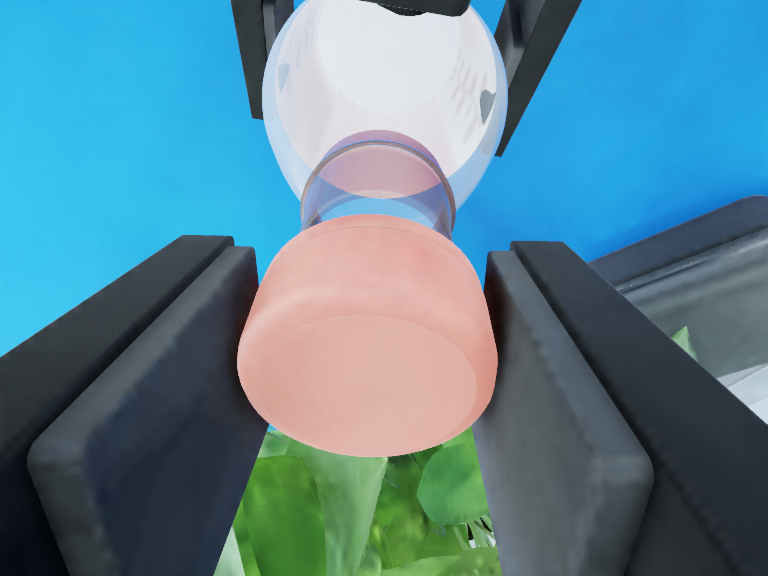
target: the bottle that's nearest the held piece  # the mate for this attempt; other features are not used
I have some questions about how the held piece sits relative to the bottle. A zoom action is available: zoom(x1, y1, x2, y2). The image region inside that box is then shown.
zoom(140, 70, 540, 470)
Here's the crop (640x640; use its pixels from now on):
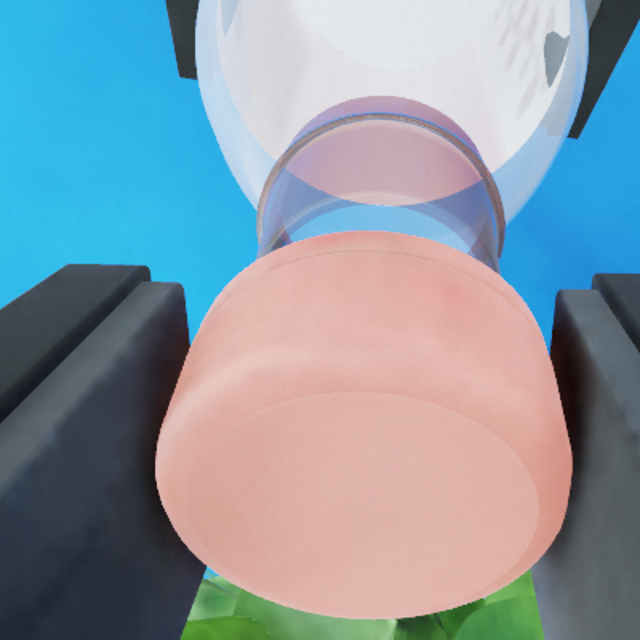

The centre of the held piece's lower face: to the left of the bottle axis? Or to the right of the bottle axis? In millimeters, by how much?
right, 0.1 mm

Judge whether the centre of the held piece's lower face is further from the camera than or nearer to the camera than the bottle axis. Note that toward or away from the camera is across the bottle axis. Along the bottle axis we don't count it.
nearer

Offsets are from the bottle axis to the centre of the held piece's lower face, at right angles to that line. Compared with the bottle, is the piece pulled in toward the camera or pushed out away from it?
Pulled in

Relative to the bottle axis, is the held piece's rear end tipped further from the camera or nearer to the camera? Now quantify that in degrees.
further, 1.3°

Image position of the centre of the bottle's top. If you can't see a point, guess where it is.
(376, 304)

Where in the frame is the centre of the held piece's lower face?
(371, 377)

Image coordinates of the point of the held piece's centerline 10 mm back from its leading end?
(366, 466)

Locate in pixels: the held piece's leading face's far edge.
(363, 489)

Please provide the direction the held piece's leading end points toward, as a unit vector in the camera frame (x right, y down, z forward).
[0.02, -0.64, 0.77]

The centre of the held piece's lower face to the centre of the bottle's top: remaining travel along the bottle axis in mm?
13.4 mm

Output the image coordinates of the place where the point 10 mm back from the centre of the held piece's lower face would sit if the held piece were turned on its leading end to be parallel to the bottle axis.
(365, 463)

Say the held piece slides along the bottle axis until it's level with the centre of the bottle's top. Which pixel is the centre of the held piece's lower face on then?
(378, 289)
